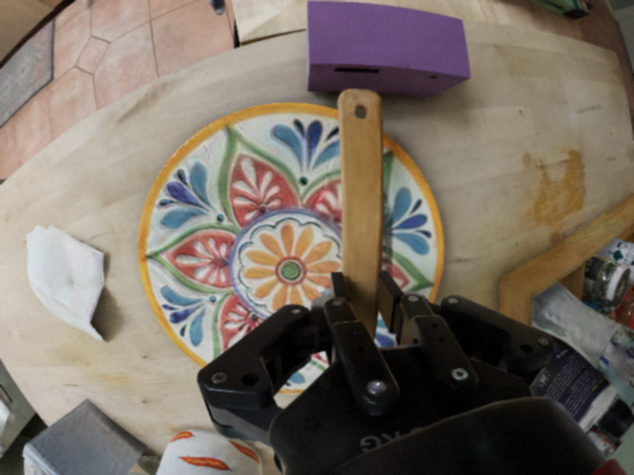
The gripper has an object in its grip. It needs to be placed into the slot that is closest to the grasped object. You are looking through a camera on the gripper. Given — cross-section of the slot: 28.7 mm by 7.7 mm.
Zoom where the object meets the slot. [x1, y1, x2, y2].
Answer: [240, 30, 470, 260]
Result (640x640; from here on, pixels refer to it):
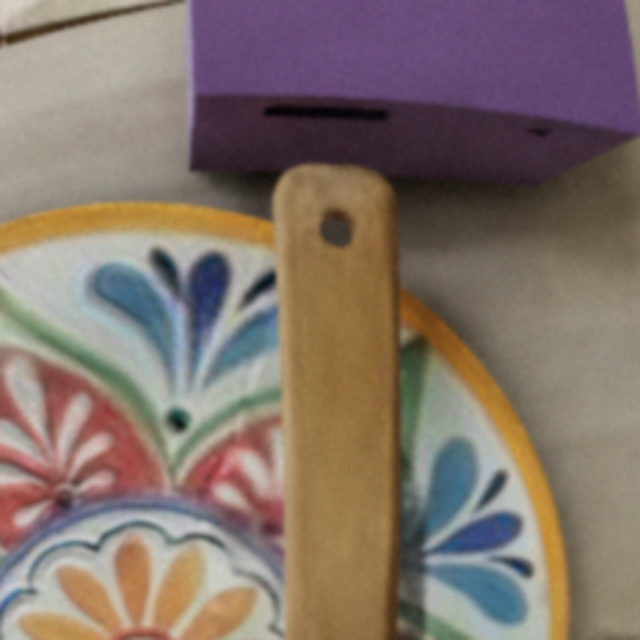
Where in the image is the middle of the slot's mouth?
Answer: (328, 112)
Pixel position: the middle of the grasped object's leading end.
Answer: (333, 169)
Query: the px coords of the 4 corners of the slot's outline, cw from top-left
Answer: (266, 105), (394, 110), (385, 121), (262, 116)
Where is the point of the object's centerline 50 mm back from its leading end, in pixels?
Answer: (338, 389)
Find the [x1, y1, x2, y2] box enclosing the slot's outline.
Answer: [262, 105, 394, 121]
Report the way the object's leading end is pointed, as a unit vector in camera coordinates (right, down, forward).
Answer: [0.00, -0.99, -0.10]
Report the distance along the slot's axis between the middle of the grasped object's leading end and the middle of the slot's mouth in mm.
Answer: 15 mm
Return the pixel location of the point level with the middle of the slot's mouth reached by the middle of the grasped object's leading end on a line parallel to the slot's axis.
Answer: (329, 108)
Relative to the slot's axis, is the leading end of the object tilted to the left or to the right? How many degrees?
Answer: right, 1°
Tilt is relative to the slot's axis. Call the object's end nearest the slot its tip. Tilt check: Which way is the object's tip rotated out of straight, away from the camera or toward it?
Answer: The tip is rotated 8° away from the camera.
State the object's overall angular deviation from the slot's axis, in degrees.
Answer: 8°
